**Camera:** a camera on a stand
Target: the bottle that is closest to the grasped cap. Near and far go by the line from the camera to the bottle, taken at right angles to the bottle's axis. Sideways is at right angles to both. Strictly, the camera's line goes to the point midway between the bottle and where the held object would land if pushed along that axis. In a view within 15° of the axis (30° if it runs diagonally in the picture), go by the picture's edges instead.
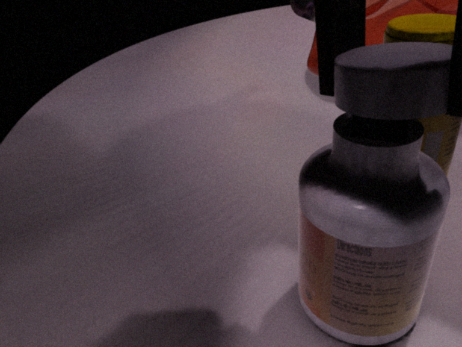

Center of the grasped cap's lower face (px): [394, 98]
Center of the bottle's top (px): [377, 126]
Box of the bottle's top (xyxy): [333, 108, 424, 147]
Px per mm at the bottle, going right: 2.9
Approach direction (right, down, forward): [0.09, 0.83, 0.55]
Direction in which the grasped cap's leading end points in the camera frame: [0.12, 0.88, 0.46]
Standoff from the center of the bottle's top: 11.9 mm
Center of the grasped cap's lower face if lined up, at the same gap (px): [381, 94]
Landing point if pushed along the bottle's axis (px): [389, 130]

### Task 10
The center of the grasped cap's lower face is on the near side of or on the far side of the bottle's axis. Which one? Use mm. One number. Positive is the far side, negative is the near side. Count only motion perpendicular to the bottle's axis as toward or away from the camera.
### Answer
-2.5

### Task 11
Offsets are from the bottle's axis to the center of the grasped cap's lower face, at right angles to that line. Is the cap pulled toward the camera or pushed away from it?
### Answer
pulled

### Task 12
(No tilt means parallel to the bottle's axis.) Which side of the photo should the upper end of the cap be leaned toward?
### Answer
The right.

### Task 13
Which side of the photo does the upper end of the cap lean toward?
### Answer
The left.

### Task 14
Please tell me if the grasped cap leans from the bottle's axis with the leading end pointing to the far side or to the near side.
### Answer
Near side

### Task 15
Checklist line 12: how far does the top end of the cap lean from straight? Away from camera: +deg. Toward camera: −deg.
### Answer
4.4°
